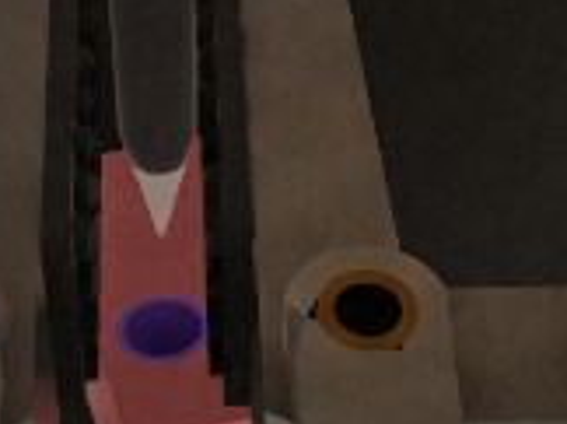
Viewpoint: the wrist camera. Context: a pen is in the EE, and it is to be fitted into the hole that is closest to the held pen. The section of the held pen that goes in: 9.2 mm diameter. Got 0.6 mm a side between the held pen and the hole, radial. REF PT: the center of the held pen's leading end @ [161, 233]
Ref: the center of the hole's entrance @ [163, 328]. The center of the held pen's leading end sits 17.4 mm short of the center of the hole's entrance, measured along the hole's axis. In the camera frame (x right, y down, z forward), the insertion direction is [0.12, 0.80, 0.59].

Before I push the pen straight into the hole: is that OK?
No. Tilt the pen's tail end 3° left and 11° to the far side, pivoting on its leading end. Shift the pen 1.2 mm left and 2.0 mm to the far side. Then slide it straight in.
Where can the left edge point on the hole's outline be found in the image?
[123, 333]
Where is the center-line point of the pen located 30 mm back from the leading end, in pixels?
[155, 61]
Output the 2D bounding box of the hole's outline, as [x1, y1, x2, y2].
[123, 301, 202, 356]
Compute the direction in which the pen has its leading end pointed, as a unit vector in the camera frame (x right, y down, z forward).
[0.06, 0.68, 0.73]
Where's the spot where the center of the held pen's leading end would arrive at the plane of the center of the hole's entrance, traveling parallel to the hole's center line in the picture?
[173, 338]
